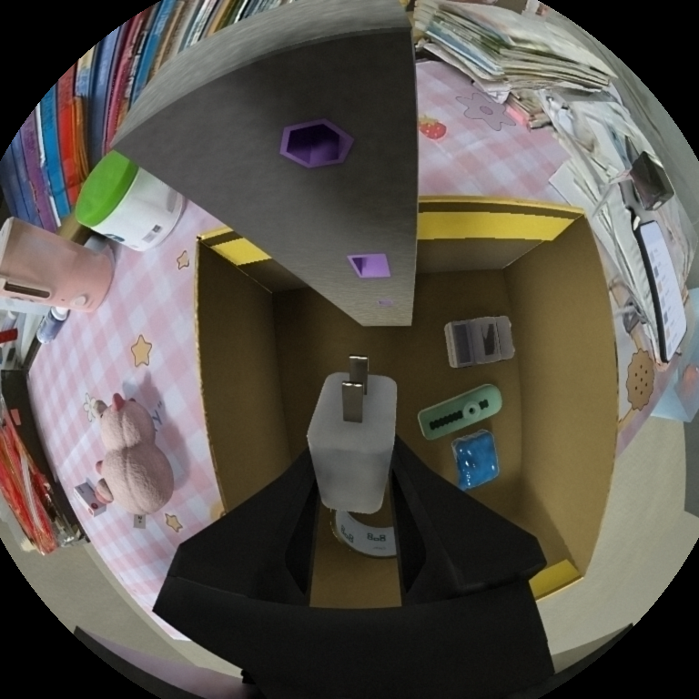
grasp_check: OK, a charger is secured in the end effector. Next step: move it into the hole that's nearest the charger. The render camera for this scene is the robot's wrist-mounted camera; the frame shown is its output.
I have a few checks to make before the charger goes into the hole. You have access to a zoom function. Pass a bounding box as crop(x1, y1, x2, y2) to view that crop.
crop(230, 210, 590, 570)
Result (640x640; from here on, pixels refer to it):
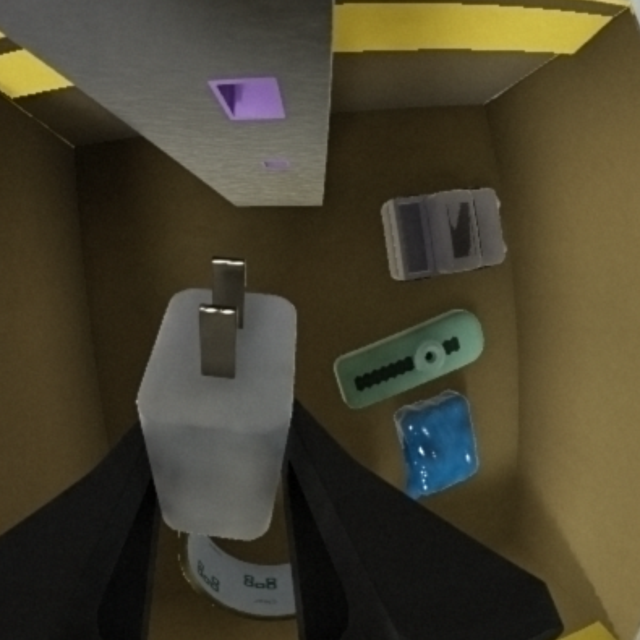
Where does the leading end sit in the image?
(223, 281)
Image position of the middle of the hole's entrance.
(250, 101)
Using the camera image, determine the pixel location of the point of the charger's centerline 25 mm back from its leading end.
(223, 380)
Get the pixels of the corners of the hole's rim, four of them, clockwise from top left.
(215, 84), (270, 82), (279, 115), (234, 116)
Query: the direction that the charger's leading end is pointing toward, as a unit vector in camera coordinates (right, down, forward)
[-0.01, -0.82, -0.57]
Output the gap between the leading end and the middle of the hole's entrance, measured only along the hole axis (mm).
29.4
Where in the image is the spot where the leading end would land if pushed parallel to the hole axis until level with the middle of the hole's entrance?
(225, 106)
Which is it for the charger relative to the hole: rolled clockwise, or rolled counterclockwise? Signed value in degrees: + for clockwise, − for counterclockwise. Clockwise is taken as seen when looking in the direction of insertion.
3
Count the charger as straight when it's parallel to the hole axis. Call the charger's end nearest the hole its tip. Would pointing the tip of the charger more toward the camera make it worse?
Yes
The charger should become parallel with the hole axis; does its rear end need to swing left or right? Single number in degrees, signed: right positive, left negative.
0
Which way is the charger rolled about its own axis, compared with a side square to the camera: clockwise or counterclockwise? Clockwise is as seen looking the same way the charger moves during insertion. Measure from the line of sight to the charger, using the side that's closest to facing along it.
counterclockwise
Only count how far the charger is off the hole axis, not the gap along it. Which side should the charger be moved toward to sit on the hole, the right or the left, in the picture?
right
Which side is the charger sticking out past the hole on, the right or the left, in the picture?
left
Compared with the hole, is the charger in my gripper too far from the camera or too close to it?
It's too far from the camera.
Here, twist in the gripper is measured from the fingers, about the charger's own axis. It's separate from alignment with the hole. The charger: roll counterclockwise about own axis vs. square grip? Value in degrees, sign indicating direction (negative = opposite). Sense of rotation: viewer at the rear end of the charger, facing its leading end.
9
